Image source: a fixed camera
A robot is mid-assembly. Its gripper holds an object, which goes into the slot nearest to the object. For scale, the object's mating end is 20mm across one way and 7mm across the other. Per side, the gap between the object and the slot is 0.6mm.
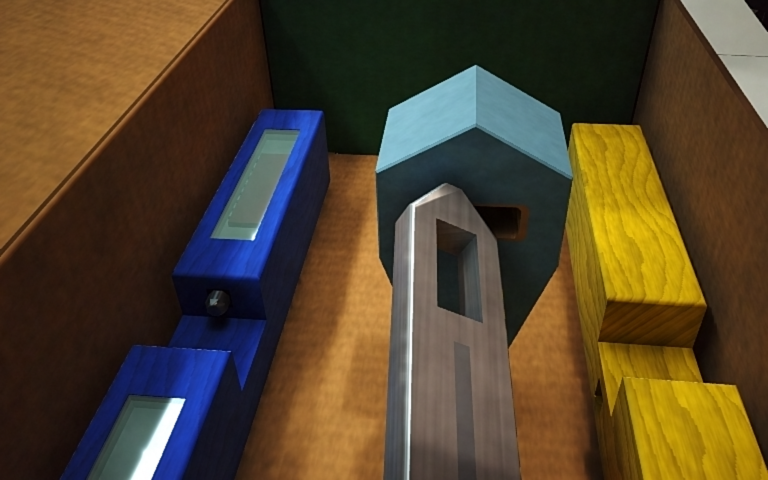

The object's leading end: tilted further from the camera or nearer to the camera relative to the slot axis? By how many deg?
8° nearer

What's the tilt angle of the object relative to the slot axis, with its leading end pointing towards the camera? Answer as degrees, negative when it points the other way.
+8

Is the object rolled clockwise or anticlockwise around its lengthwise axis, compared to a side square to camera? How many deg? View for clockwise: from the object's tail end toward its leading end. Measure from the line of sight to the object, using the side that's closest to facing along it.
32° clockwise

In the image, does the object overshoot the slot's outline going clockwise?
Yes.

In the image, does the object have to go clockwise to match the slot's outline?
No.

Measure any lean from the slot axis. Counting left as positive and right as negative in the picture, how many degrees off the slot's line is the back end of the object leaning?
-3°

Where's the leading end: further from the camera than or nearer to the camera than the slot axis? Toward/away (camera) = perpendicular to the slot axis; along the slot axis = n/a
Nearer
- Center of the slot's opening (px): [470, 221]
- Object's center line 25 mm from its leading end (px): [448, 286]
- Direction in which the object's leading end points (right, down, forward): [0.04, -0.71, 0.70]
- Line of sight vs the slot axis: 36°
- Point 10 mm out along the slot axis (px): [469, 250]
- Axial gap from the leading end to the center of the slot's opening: 2 mm
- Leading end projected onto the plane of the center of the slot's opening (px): [446, 190]
